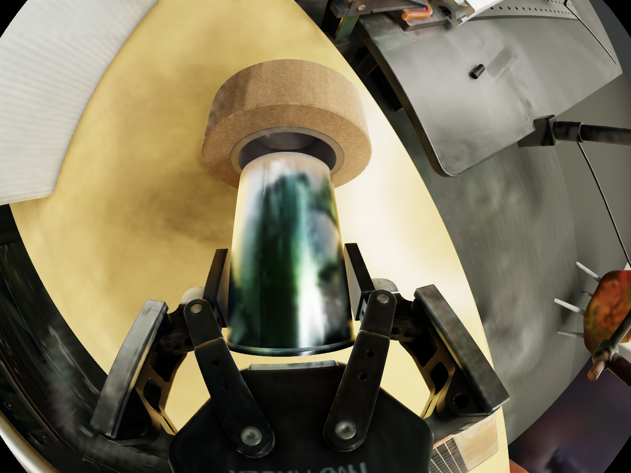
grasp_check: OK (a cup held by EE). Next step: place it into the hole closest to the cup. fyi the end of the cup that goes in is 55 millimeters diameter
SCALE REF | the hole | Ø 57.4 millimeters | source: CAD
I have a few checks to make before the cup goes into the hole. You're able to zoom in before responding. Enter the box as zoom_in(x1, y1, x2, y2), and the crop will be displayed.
zoom_in(110, 90, 410, 390)
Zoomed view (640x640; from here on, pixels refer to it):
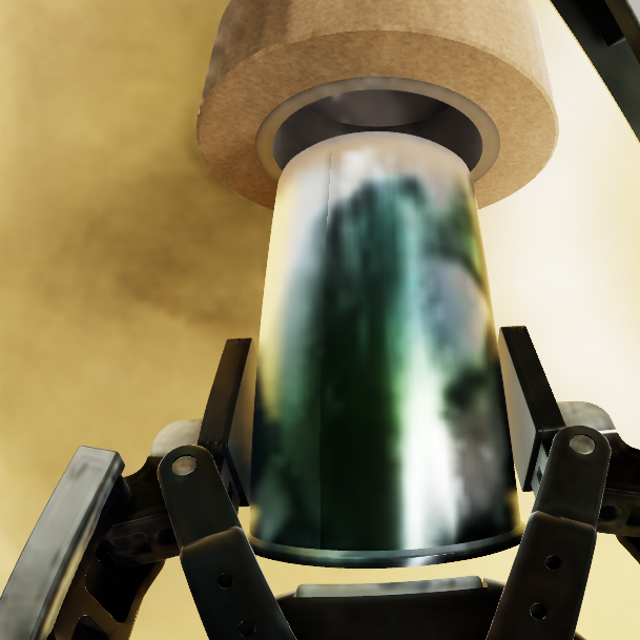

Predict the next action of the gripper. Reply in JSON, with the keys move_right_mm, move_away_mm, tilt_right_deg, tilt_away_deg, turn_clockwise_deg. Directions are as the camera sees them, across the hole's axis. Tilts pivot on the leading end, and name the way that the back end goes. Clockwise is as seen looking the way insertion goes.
{"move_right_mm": 0.4, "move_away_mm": 0.1, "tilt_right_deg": 0, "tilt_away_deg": -1, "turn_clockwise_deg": 0}
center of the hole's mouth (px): (377, 154)
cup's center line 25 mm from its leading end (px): (376, 264)
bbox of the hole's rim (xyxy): [272, 89, 482, 201]
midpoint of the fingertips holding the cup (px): (378, 347)
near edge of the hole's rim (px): (378, 89)
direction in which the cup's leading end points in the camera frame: [-0.05, -0.97, 0.25]

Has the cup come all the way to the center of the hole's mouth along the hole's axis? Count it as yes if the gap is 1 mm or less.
no
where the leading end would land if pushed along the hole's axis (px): (375, 154)
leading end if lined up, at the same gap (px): (377, 177)
